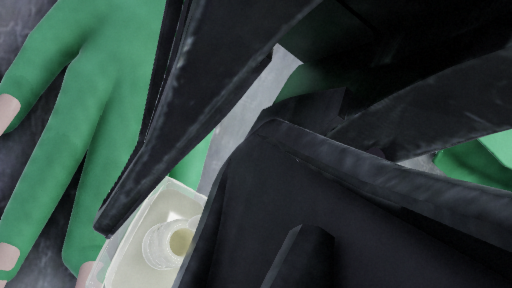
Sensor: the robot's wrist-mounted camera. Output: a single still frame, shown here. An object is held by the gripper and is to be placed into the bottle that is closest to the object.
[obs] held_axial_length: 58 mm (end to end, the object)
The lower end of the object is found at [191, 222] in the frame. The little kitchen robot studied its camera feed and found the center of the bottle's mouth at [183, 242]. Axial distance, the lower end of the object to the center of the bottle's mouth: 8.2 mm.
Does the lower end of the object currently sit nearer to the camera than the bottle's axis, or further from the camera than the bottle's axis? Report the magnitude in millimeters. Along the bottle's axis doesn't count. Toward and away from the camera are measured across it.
0 mm
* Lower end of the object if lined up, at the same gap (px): [196, 238]
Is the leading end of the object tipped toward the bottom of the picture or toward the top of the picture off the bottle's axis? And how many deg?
Up, 7°
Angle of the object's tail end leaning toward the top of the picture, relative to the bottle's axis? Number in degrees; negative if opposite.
-7
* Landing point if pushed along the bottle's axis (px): [179, 227]
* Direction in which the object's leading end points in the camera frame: [-0.52, 0.14, 0.84]
